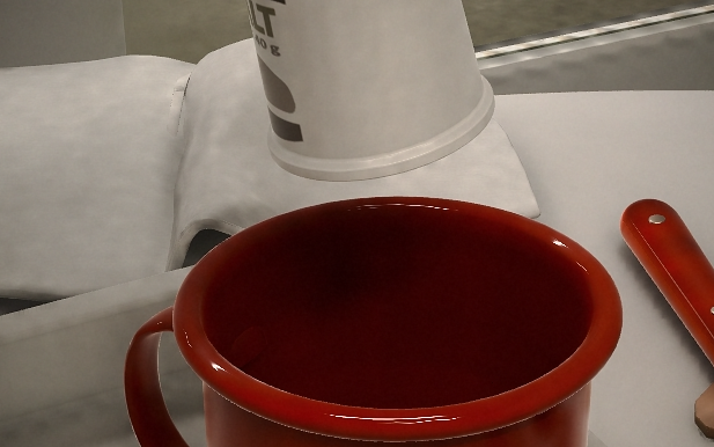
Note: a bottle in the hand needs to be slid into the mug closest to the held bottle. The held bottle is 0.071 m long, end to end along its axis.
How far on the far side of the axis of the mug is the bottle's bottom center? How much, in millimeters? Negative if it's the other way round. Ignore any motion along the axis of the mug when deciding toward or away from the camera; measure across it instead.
4.8
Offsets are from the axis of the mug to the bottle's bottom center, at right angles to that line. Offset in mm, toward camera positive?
-4.8 mm
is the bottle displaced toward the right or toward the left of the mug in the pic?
toward the left
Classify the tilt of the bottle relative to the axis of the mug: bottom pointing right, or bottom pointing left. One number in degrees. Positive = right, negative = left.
10.3
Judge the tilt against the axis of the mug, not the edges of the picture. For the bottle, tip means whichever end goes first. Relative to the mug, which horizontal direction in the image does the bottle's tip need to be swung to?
Left
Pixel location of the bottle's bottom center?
(381, 125)
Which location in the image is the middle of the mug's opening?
(398, 298)
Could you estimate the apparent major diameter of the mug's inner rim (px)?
396 px
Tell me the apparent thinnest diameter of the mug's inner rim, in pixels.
202 px
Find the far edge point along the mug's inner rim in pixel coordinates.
(395, 204)
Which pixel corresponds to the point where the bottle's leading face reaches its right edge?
(495, 103)
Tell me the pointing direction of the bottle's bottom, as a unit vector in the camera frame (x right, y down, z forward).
[0.21, 0.86, 0.47]
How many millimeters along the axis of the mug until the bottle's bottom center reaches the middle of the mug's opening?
36.8 mm
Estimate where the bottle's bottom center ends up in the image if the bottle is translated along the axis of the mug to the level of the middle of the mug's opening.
(386, 286)
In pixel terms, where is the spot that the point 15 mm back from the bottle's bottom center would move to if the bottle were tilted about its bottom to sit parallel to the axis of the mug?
(379, 55)
